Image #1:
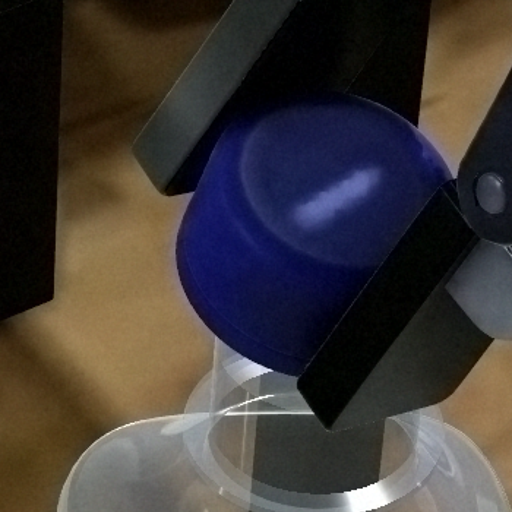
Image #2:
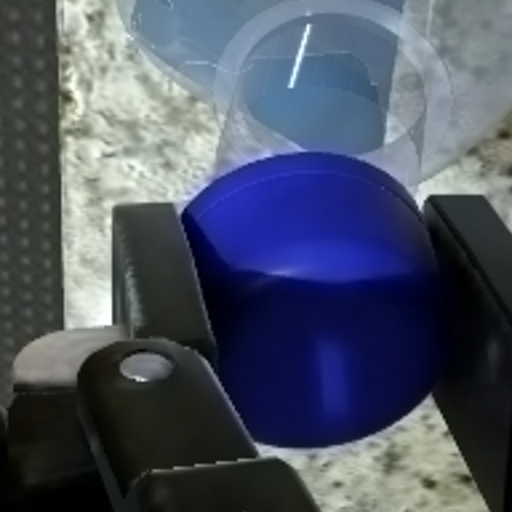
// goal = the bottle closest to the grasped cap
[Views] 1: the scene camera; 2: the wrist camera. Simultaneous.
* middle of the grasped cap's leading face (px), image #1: (301, 272)
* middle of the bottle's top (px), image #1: (321, 340)
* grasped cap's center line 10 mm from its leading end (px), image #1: (324, 224)
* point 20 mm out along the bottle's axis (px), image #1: (332, 217)
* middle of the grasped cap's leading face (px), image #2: (294, 255)
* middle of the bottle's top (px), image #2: (314, 170)
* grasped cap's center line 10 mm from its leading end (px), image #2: (307, 312)
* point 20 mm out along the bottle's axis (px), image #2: (294, 281)
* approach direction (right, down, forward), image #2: [0.23, -0.62, 0.75]
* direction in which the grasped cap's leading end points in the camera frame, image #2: [-0.04, -0.59, 0.80]
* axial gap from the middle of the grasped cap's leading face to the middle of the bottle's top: 12.2 mm
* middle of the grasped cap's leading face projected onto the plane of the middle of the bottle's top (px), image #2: (306, 190)
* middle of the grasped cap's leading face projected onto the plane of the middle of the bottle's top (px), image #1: (295, 346)

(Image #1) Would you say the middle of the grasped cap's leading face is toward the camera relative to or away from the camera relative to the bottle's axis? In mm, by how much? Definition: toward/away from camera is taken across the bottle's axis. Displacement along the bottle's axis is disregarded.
1.6 mm toward

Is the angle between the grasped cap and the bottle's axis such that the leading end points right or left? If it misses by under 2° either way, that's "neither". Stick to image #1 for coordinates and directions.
left

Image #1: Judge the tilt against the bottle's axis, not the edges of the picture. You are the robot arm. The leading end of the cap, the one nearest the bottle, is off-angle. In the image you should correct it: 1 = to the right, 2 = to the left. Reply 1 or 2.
1

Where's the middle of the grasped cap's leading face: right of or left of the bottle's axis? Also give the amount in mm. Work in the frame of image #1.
3.0 mm left

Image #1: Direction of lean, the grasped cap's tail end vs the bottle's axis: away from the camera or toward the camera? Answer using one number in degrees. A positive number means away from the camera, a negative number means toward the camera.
-10

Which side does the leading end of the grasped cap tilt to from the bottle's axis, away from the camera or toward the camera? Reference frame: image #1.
away
